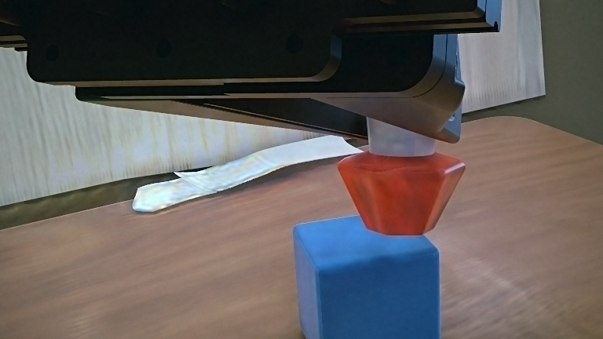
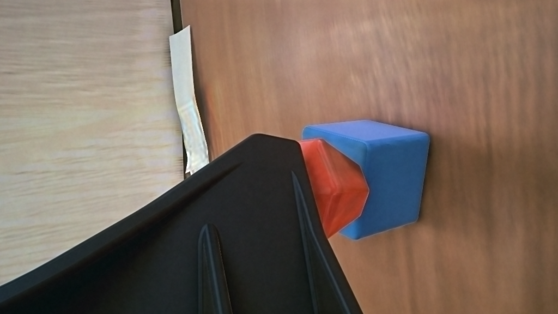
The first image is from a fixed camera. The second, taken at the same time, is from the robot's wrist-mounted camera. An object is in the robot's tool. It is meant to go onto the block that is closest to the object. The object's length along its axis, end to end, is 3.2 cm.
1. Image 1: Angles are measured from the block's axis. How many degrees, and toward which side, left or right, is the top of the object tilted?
3.1 degrees, right
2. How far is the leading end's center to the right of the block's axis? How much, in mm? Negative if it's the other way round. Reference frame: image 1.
9
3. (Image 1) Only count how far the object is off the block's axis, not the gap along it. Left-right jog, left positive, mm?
9 mm
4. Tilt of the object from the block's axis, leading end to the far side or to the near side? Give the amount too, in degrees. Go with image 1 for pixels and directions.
11.7° to the near side
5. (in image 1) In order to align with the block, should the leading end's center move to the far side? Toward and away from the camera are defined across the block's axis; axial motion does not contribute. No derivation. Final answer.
yes
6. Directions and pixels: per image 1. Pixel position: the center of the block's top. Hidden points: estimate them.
[362, 235]
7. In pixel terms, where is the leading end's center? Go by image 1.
[400, 229]
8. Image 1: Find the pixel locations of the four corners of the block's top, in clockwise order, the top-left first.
[291, 222], [402, 205], [441, 249], [316, 269]
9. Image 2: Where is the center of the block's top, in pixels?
[327, 181]
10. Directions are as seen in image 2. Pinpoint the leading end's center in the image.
[351, 190]
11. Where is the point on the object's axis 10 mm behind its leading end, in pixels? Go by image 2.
[320, 190]
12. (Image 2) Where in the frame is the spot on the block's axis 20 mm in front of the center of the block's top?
[276, 191]
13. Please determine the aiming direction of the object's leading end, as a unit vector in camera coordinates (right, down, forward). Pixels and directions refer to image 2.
[0.87, 0.04, 0.49]
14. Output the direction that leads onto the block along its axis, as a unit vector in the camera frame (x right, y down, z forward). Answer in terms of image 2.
[0.78, -0.11, 0.61]
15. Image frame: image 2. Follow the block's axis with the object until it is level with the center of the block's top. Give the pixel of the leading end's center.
[372, 185]
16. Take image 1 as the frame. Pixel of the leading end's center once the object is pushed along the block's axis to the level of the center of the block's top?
[401, 263]
